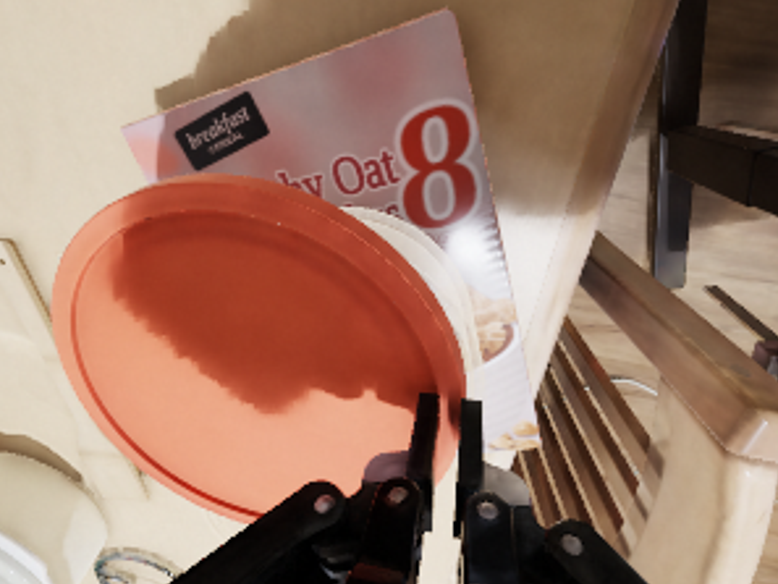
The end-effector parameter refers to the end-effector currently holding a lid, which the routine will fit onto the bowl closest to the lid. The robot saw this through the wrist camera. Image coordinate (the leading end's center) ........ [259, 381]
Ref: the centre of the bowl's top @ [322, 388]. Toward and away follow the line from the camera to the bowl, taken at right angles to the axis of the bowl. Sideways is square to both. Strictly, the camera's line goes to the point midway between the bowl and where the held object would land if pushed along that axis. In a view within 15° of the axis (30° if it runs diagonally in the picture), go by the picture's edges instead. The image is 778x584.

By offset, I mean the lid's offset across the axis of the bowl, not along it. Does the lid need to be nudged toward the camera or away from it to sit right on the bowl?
Away from it
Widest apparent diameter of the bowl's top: 324 px
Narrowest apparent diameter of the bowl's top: 247 px
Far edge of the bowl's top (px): [268, 476]
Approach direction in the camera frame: [0.16, -0.45, 0.88]
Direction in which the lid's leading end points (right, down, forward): [0.17, -0.45, 0.88]
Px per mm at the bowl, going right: 2.1
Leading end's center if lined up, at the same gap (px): [301, 432]
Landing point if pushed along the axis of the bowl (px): [286, 341]
